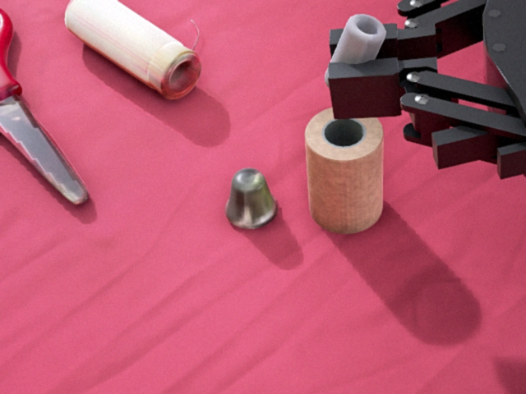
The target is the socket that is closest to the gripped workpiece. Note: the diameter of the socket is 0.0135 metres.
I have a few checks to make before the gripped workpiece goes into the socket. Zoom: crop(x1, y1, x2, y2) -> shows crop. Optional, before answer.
crop(250, 0, 440, 190)
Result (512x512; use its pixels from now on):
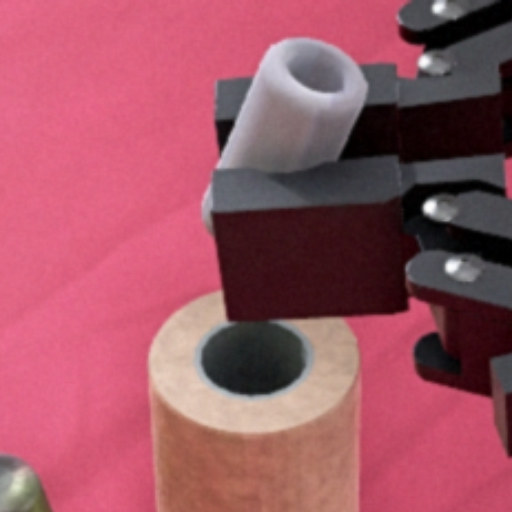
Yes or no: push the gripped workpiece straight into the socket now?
No. Tilt the gripped workpiece's tail end 19° left, pivoting on its leading end. Move the gripped workpiece 3 mm away from the camera. Then slide it straight in.
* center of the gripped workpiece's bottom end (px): (248, 226)
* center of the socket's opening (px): (253, 357)
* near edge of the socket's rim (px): (254, 396)
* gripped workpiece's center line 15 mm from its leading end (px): (289, 134)
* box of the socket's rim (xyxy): [200, 321, 307, 395]
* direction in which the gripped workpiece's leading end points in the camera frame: [-0.26, 0.63, 0.73]
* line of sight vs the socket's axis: 45°
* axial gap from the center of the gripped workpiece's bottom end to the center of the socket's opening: 24 mm
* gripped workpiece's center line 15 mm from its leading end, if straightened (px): (245, 129)
